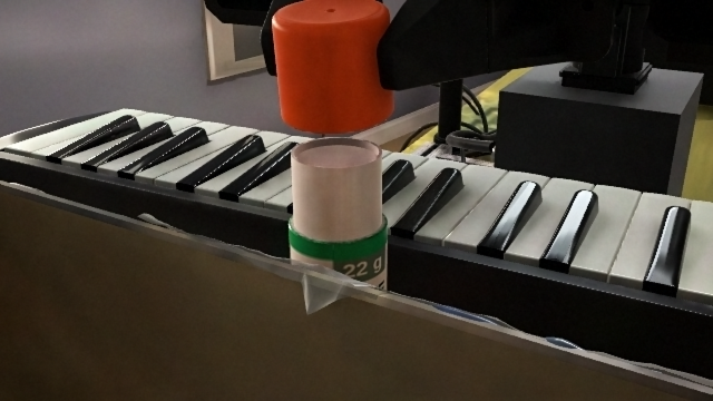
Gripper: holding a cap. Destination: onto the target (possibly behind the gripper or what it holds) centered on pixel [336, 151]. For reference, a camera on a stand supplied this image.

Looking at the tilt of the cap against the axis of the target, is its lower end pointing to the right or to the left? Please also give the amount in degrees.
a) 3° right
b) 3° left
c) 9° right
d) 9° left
a
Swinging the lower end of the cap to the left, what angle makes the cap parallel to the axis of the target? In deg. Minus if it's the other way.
3
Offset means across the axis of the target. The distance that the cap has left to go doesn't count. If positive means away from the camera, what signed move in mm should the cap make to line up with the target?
+10.5 mm
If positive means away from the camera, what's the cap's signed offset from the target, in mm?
-10.5 mm
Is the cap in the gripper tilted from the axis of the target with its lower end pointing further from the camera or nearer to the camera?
Further
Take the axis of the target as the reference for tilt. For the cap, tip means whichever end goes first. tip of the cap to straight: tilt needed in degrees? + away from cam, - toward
-5°
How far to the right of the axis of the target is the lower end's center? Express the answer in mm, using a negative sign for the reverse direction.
0.5
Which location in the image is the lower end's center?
[337, 111]
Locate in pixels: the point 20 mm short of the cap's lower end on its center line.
[331, 25]
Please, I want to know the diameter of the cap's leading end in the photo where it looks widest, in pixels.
113 px
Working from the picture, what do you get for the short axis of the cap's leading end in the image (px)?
43 px
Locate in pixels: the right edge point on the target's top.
[382, 150]
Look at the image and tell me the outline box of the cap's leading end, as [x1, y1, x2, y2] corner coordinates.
[281, 90, 393, 134]
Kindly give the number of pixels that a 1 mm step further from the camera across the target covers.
1.4
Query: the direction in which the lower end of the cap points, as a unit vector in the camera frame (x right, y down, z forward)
[0.06, 0.87, 0.49]
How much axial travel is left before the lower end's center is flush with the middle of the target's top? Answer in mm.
13.7 mm
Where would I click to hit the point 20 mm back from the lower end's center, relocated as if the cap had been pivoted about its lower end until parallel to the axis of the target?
[336, 23]
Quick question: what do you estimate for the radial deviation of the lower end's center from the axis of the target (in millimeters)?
10.5 mm
